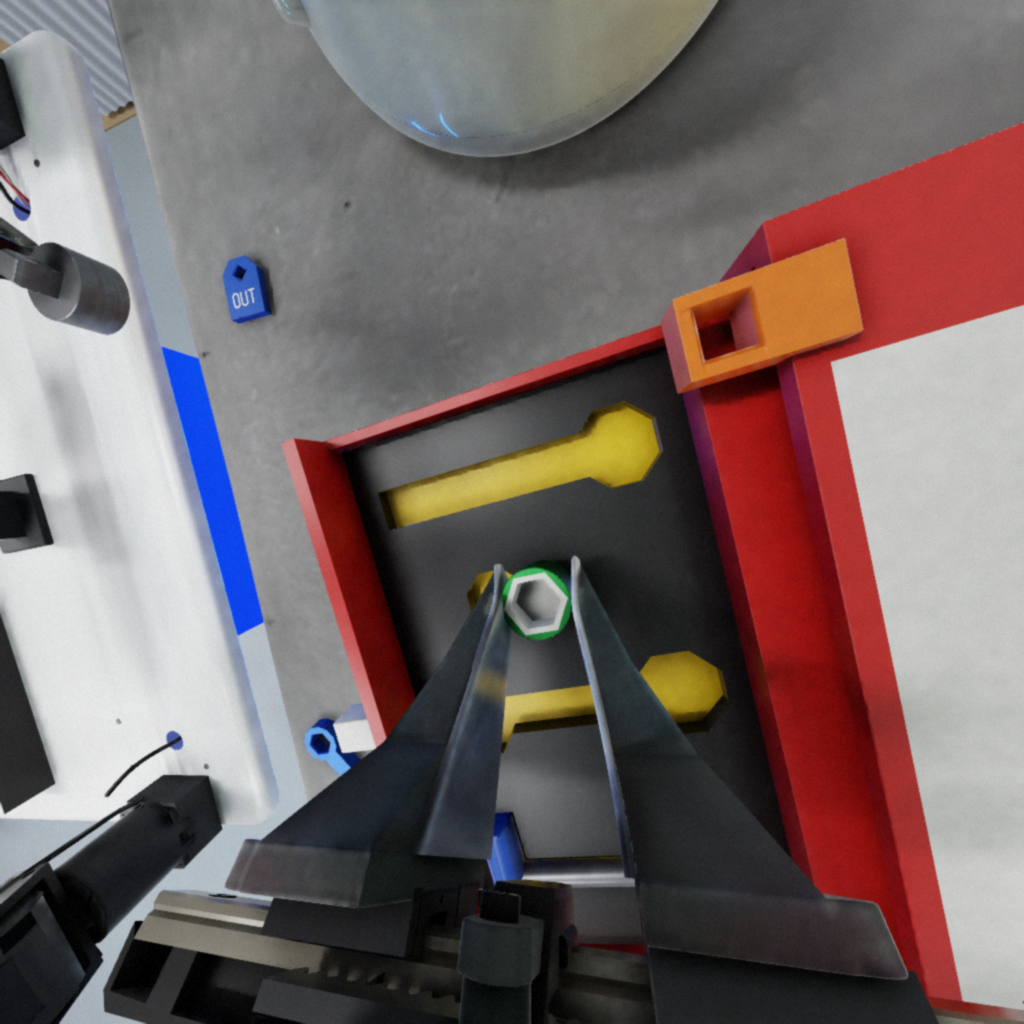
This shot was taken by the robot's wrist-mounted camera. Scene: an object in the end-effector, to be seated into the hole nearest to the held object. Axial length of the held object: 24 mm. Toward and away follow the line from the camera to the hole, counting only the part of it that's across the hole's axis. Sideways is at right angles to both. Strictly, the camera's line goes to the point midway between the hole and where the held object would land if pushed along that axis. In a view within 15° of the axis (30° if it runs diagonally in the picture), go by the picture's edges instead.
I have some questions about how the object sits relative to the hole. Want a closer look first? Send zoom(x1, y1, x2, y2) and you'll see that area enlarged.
zoom(380, 430, 680, 730)
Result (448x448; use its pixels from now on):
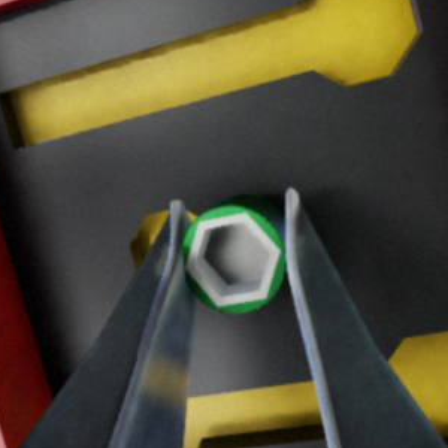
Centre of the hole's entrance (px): (175, 254)
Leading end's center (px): (246, 238)
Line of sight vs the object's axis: 13°
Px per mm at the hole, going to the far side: 3.5
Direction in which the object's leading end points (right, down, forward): [0.22, 0.04, 0.98]
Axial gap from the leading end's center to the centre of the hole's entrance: 4 mm
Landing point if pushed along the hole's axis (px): (247, 233)

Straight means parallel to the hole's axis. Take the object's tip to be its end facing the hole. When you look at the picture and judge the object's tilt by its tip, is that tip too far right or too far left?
The tip is too far right.

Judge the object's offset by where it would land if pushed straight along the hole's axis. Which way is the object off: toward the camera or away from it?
Toward the camera, 14 mm.

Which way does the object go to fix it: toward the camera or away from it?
Away from the camera, 14 mm.

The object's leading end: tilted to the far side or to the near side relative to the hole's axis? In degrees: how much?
7° to the far side

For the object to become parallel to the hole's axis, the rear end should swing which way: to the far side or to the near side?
Far side
